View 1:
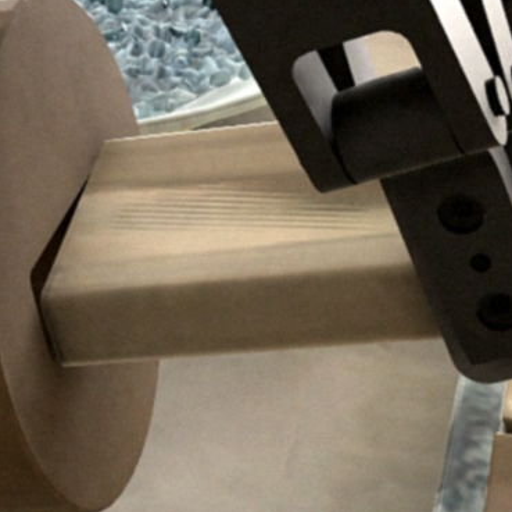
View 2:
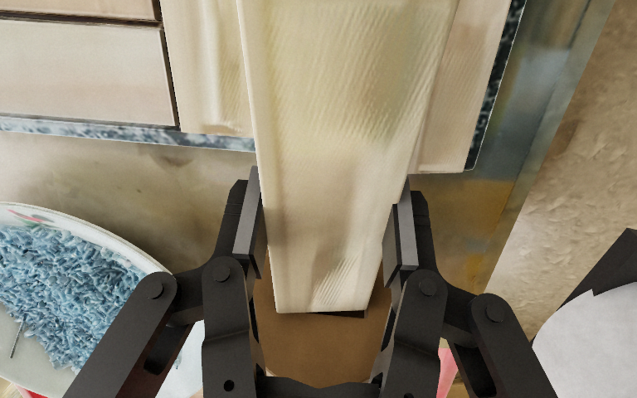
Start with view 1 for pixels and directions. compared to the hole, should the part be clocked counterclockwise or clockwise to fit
clockwise

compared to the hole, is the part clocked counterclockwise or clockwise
counterclockwise

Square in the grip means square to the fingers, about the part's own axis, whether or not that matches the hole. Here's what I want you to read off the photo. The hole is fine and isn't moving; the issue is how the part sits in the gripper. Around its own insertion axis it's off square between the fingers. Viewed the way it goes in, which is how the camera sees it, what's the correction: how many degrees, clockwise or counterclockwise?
6 degrees clockwise
